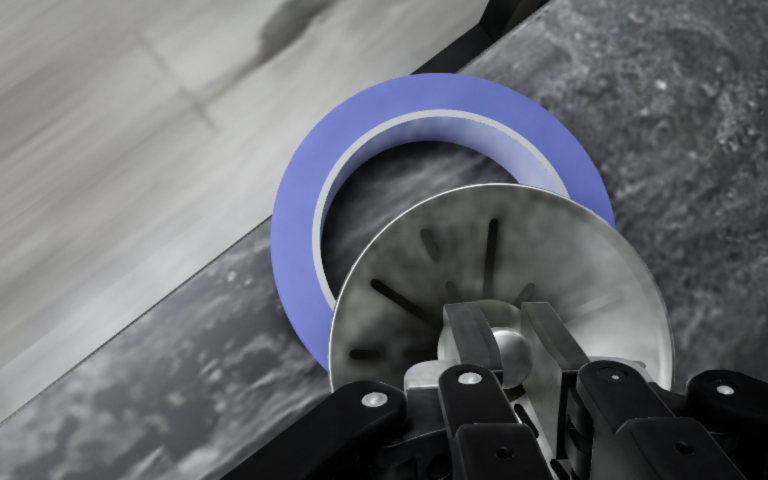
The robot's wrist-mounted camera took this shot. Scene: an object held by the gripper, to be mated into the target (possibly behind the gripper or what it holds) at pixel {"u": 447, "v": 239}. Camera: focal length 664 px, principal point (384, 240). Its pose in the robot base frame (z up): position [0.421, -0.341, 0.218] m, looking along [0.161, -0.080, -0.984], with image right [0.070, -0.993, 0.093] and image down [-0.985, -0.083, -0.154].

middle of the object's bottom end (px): (489, 351)
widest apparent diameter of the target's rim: 257 px
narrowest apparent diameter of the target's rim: 248 px
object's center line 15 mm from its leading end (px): (501, 353)
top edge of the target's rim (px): (446, 115)
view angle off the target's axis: 14°
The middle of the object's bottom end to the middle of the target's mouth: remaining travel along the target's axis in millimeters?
Unclear when looking along the axis: about 11 to 32 mm. A side view would help.
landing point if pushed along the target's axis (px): (474, 351)
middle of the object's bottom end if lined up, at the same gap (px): (459, 229)
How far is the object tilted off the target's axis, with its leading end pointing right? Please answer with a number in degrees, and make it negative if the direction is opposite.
2
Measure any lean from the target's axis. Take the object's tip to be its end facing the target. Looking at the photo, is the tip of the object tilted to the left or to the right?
To the right.
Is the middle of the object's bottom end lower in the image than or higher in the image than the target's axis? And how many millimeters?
33.0 mm lower
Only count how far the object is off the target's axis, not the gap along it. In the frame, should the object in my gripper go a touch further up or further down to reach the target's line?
up
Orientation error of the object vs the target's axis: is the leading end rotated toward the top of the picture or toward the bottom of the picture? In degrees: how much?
1° up
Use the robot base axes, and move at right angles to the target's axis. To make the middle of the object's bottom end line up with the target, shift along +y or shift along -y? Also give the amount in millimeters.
9.6 mm +y
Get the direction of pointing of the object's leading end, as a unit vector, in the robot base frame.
[0.03, -0.04, -1.00]
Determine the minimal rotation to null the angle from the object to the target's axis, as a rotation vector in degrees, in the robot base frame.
[2, 1, 0]
